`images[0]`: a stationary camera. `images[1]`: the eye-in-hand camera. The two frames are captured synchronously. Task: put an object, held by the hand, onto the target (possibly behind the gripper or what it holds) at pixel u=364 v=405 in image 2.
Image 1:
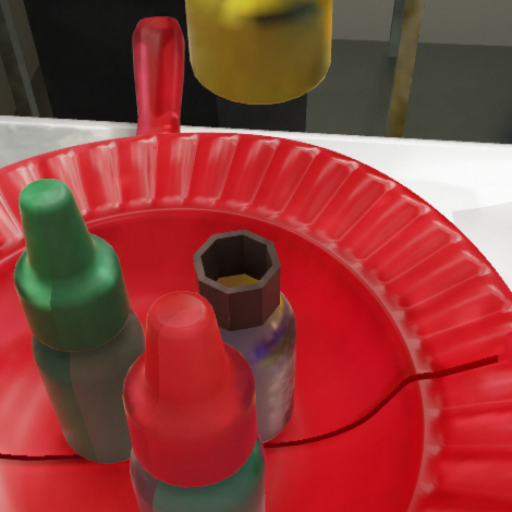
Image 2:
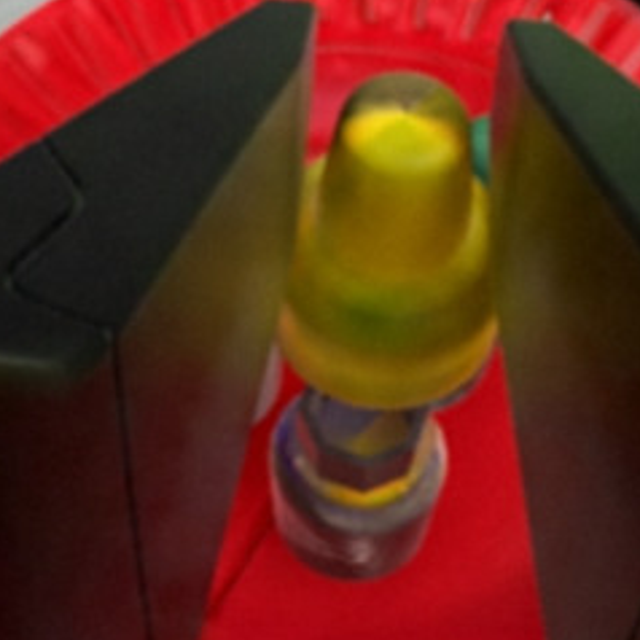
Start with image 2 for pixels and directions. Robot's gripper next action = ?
Shift the object 5.4 mm to the far side. Then push it straight on.
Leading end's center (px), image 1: [260, 64]
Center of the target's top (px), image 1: [236, 260]
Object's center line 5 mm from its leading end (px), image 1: [259, 33]
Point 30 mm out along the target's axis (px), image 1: [230, 127]
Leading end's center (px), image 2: [381, 310]
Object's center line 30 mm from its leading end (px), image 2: [406, 124]
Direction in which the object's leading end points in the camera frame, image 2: [-0.10, 0.63, 0.77]
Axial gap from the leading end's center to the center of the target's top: 39.1 mm
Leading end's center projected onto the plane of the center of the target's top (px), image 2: [362, 446]
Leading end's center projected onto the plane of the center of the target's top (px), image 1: [261, 249]

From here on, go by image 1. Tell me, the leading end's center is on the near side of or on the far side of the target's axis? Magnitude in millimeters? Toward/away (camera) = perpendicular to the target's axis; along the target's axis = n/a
Far side, 2.5 mm

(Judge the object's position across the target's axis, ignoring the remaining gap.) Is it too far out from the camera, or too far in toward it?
Too far out from the camera, 2.5 mm.
